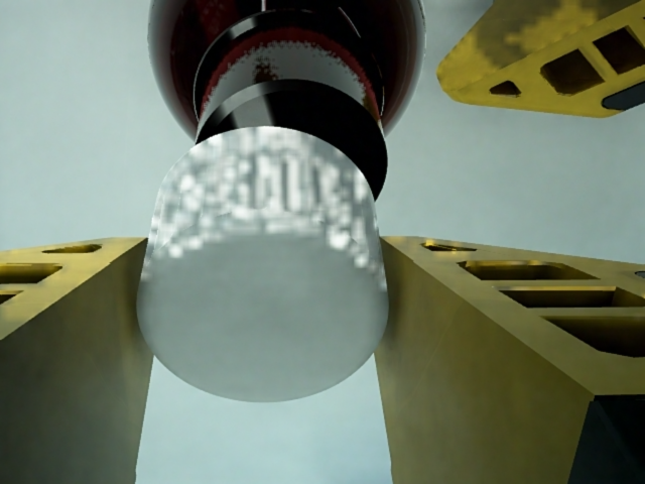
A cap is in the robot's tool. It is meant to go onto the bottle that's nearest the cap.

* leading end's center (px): x=266, y=222
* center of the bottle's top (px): x=291, y=168
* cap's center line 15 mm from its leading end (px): x=264, y=296
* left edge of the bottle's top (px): x=192, y=167
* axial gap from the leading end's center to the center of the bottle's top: 2.1 mm
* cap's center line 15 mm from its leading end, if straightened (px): x=265, y=297
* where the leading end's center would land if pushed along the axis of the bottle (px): x=266, y=213
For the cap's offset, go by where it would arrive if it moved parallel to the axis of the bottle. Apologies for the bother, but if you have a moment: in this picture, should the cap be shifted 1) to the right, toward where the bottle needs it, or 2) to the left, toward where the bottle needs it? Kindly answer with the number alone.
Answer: 1
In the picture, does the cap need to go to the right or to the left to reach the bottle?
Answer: It needs to go to the right.
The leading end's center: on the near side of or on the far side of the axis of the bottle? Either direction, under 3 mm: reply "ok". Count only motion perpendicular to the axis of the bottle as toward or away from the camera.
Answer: far side
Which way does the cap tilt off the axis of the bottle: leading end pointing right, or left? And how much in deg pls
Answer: 0°
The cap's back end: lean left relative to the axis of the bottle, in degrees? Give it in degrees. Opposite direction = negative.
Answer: 0
